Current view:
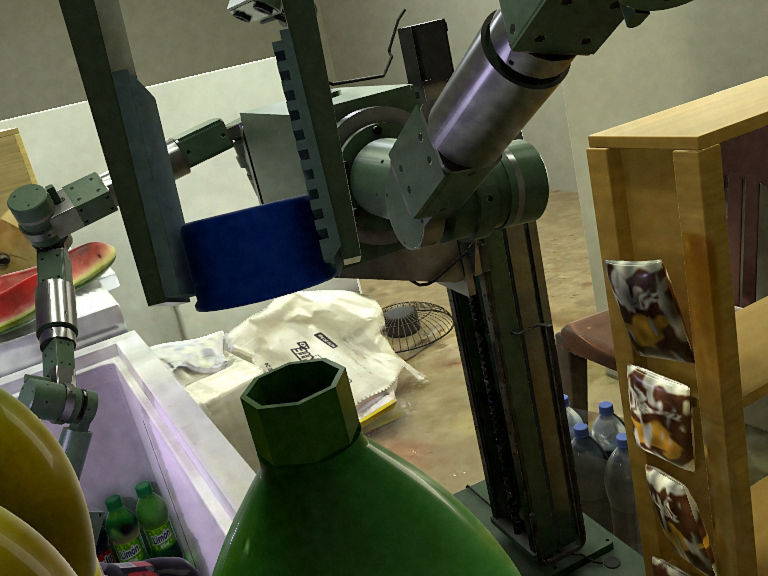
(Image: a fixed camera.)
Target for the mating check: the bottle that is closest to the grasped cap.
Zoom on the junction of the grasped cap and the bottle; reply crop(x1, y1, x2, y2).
crop(60, 90, 430, 460)
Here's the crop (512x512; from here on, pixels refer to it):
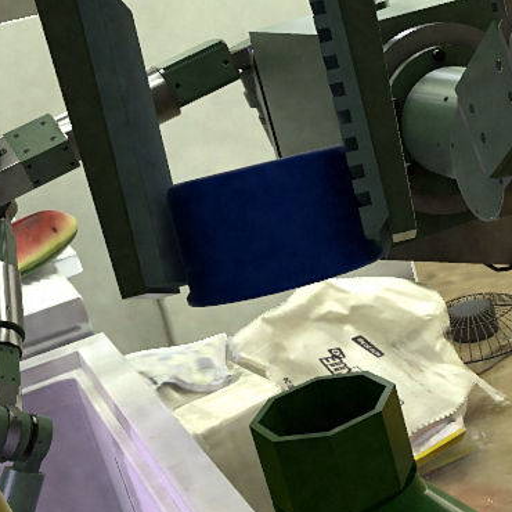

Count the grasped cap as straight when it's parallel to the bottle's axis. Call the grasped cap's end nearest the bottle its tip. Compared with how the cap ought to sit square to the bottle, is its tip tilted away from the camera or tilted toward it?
Toward it

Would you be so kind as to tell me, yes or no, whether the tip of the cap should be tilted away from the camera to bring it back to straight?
Yes

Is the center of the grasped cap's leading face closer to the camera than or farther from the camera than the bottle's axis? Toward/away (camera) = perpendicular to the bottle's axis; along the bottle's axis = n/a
Closer

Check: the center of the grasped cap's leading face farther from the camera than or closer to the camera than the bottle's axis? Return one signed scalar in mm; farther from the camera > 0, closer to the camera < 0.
-4
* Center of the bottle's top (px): (322, 404)
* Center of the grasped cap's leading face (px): (287, 278)
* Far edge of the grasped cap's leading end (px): (284, 268)
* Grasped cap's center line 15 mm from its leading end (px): (263, 185)
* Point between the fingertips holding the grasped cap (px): (278, 260)
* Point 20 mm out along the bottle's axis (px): (292, 295)
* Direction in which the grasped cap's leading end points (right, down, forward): [0.23, 0.96, 0.14]
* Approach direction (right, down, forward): [0.21, 0.93, 0.31]

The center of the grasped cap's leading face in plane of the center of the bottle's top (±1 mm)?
No
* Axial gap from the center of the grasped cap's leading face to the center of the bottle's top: 24 mm
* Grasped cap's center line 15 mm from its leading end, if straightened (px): (262, 188)
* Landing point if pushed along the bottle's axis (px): (325, 414)
